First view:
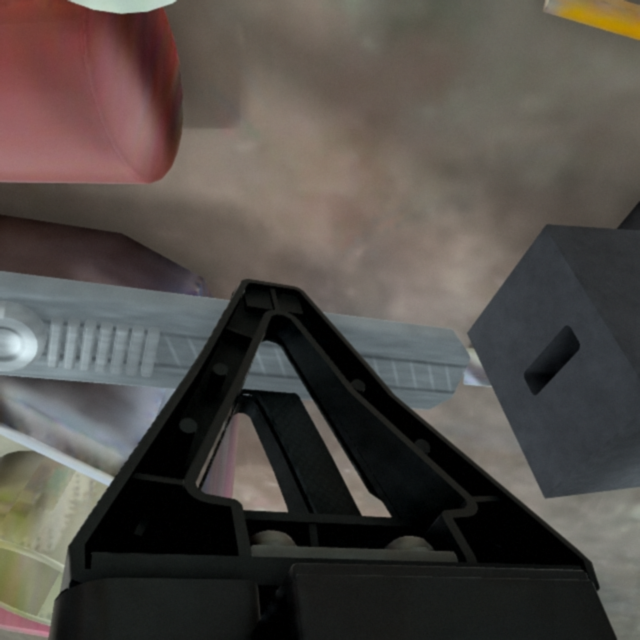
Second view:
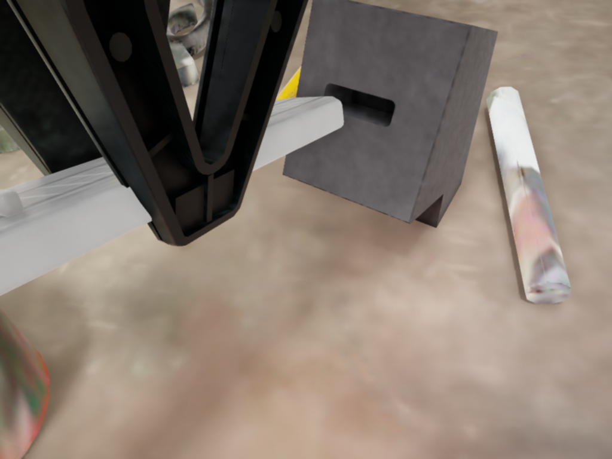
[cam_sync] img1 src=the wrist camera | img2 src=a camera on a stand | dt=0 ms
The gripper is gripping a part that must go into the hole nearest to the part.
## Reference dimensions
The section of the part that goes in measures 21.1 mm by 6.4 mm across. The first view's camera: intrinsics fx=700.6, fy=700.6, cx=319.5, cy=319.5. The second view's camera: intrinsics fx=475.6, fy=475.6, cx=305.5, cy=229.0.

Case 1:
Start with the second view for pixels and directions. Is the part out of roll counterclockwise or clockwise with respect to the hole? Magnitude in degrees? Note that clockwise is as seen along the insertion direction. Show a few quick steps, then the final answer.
Across its leading end, its midline runs from (313, 95) to (316, 123)
Matched to the hole, that would run from (316, 96) to (313, 122)
So it's rolled about 17° counterclockwise
Answer: 17° counterclockwise
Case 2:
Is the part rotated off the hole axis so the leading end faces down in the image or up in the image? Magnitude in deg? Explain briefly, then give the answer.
Leading end at (315, 109)
50 mm back along its center line: (149, 175)
If it were straight, that would be at (156, 140)
The difference has a component of 34.2 px down in the image
At about 6.57 px/mm, that's 34.2 / 6.57 = 5.2 mm
Its rear end leans asin(5.2 / 50) = 6° that way, so its leading end points up in the image
Answer: 6° up
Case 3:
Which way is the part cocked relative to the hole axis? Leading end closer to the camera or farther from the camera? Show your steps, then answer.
Leading end at (315, 109)
50 mm back along its center line: (149, 175)
If it were straight, that would be at (156, 140)
The difference has a component of 18.4 px farther from the camera
At about 4.4 px/mm, that's 18.4 / 4.4 = 4.2 mm
Its rear end leans asin(4.2 / 50) = 5° that way, so its leading end points closer to the camera
Answer: Closer
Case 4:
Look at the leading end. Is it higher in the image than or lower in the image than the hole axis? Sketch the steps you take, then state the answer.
Leading end at (315, 109), hole at (357, 104)
Gap along the axis ≈ 28.1 mm
Pushed straight in, it lands at (362, 100)
Its miss has a component of 3.2 px up in the image
Scale that way ≈ 3.59 px/mm
Offset = 3.2 / 3.59 = 0.9 mm
Answer: Higher
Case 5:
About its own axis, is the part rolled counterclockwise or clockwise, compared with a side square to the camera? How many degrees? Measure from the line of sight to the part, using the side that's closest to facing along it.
17° clockwise
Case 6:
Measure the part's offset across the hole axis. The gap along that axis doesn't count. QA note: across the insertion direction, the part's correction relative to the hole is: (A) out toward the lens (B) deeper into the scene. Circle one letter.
B
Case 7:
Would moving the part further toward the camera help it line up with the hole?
No
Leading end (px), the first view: (458, 372)
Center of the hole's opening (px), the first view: (550, 361)
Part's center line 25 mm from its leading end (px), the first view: (363, 361)
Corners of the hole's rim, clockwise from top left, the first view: (567, 322), (581, 346), (534, 397), (522, 374)
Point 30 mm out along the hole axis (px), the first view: (451, 364)
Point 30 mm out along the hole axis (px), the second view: (305, 115)
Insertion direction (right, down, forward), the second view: [0.50, -0.30, 0.81]
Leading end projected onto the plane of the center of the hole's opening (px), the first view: (550, 369)
